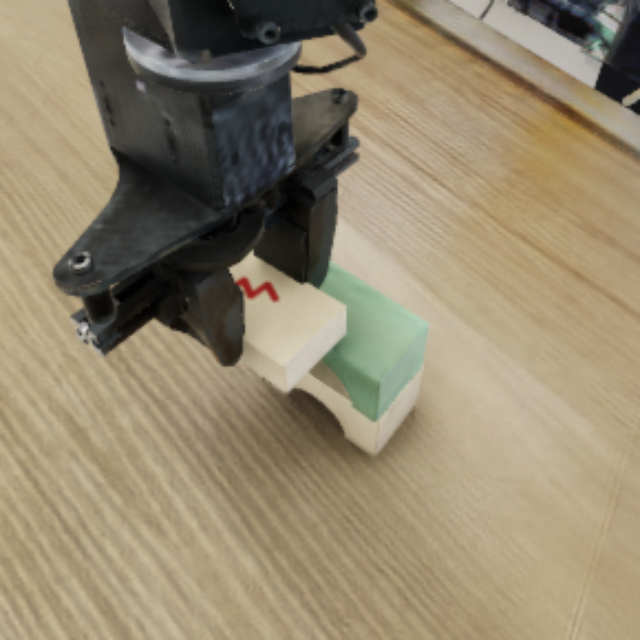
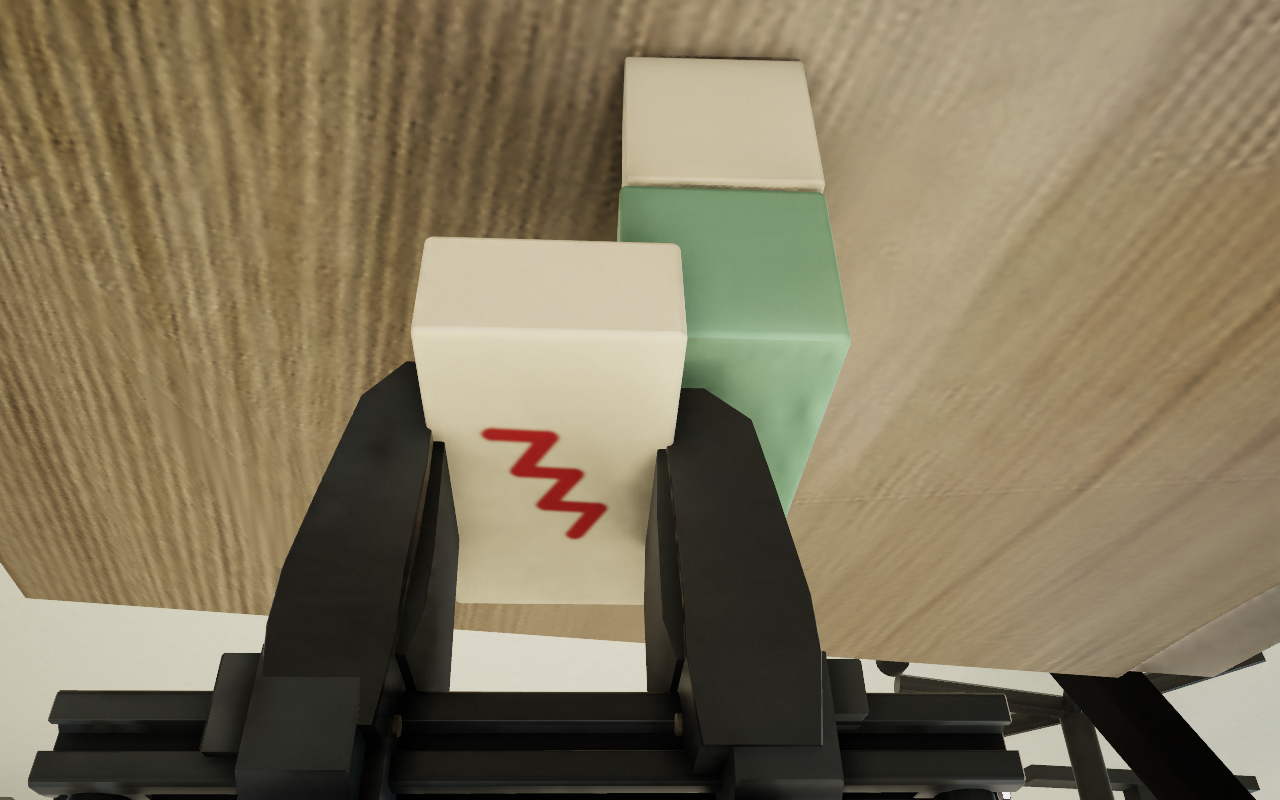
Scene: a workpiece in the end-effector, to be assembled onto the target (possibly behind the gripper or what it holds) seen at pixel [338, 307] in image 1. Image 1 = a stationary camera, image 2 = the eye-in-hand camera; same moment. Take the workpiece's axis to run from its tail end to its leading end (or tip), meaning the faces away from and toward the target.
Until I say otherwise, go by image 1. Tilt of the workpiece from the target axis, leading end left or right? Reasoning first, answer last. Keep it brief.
Leading end at [252, 318]
10 mm back along its center line: [249, 300]
If it were straight, that would be at [250, 301]
The difference has a component of 1.4 px left
At about 3.13 px/mm, that's 1.4 / 3.13 = 0.4 mm
Its tail end leans asin(0.4 / 10) = 2° that way, so its leading end points right
So: right
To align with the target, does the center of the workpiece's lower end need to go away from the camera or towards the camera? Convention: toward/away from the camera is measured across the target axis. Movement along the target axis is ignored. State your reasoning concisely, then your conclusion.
Image 1: leading end at [252, 318], target at [338, 307]
Image 2: leading end at [556, 403], target at [710, 462]
Let g be the gap along the axis, d the offset away from image 1's camera, and s the offset to the right in image 1
s ≈ -29.8 mm
In image 1 it looks -4.1 mm out along the axis: 0.59 g + 0.81 d + 0.08 s = -4.1
In image 2 it looks -9.4 mm out along the axis: 0.85 g - 0.3 d + 0.43 s = -9.4
Solving: g = 2.6 mm, d = -4.0 mm
So: away
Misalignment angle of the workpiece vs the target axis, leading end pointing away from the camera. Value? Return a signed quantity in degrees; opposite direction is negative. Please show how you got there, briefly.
Leading end at [252, 318]
10 mm back along its center line: [249, 300]
If it were straight, that would be at [250, 301]
The difference has a component of 1.2 px away from the camera
At about 2.41 px/mm, that's 1.2 / 2.41 = 0.5 mm
Its tail end leans asin(0.5 / 10) = 3° that way, so its leading end points towards the camera
So: -3
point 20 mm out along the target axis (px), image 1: [340, 272]
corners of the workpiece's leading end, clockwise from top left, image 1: [157, 304], [223, 255], [347, 332], [287, 394]
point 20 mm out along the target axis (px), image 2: [718, 582]
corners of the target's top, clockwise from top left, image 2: [618, 335], [856, 341], [776, 553], [604, 551]
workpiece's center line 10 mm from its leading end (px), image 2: [554, 463]
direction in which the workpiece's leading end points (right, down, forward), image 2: [-0.03, -0.78, 0.63]
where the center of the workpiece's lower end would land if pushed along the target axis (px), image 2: [556, 388]
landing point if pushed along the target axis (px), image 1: [252, 322]
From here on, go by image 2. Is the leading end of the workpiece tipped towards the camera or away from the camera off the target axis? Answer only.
away
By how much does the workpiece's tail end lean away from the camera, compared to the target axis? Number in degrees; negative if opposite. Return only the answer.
-4
